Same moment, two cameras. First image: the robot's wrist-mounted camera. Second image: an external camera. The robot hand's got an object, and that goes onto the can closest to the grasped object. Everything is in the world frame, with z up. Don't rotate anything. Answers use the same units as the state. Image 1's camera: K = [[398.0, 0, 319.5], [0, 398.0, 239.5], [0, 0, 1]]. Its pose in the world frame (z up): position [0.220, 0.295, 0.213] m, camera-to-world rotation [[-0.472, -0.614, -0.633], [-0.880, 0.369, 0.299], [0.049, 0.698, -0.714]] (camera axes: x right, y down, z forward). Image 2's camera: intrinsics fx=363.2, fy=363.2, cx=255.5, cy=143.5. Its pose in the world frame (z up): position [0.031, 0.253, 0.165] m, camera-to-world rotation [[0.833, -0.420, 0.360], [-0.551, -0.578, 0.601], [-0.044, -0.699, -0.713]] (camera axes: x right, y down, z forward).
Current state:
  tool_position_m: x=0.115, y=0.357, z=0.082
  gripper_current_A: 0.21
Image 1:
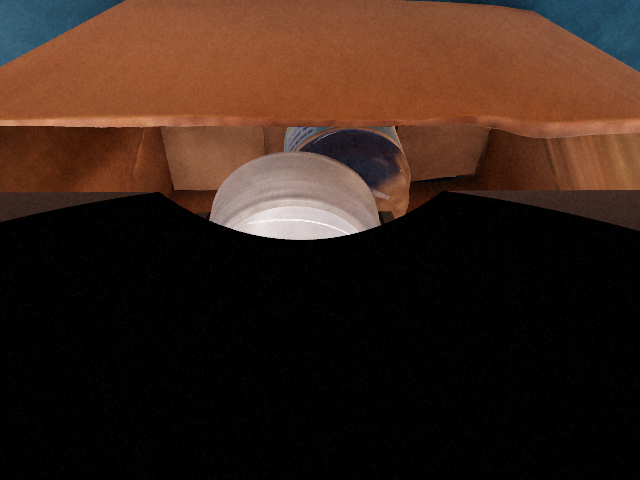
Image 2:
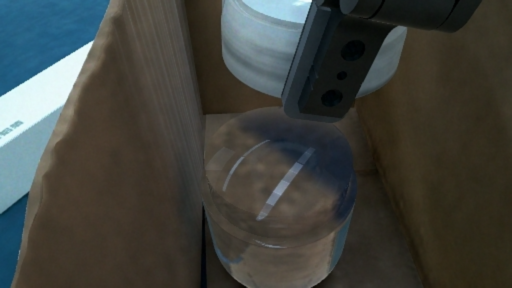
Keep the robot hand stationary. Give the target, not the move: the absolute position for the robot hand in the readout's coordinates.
x=0.115, y=0.357, z=0.082

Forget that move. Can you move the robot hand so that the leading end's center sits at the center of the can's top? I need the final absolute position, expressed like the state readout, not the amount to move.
x=0.087, y=0.340, z=0.051
